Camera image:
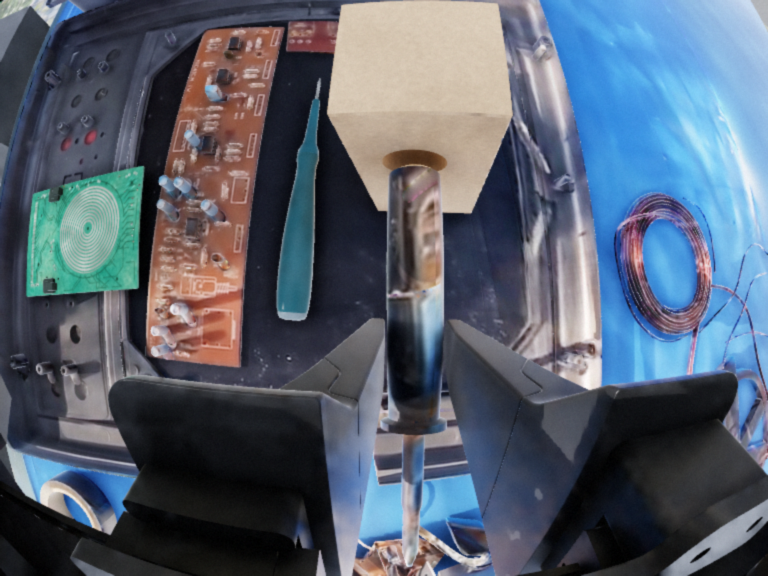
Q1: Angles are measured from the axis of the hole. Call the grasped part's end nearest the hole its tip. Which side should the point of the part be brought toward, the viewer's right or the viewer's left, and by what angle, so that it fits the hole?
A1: The viewer's right, 2°
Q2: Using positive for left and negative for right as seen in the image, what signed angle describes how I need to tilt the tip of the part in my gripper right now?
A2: -2°
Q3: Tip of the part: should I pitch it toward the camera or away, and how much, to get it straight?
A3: Toward, 6°
